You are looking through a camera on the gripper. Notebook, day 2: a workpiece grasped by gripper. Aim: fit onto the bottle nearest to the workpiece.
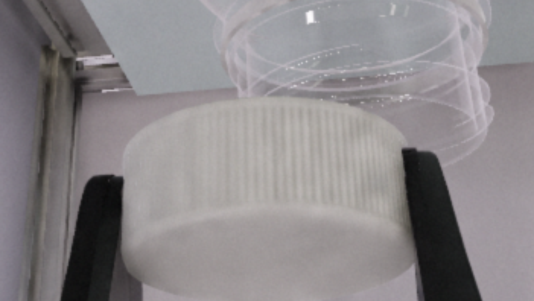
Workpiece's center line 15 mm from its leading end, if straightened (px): (270, 261)

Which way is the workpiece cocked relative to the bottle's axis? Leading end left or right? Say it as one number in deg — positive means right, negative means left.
+0.4

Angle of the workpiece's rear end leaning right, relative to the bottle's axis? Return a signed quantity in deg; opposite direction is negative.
-0.4
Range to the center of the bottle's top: 14.0 cm
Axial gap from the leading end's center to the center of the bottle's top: 2.2 mm
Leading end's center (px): (265, 161)
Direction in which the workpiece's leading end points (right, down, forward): [-0.01, -0.83, 0.56]

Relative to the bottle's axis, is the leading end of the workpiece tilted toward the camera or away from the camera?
Away

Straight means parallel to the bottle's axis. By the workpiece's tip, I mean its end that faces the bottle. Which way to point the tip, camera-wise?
Toward the camera.

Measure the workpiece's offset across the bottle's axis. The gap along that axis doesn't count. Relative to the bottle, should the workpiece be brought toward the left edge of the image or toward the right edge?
It should be brought toward the right edge.

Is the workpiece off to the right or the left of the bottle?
It's off to the left.
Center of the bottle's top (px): (362, 144)
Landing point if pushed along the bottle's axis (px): (264, 147)
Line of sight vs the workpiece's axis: 66.4 degrees
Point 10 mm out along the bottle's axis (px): (368, 208)
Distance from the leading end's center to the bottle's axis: 14.8 mm
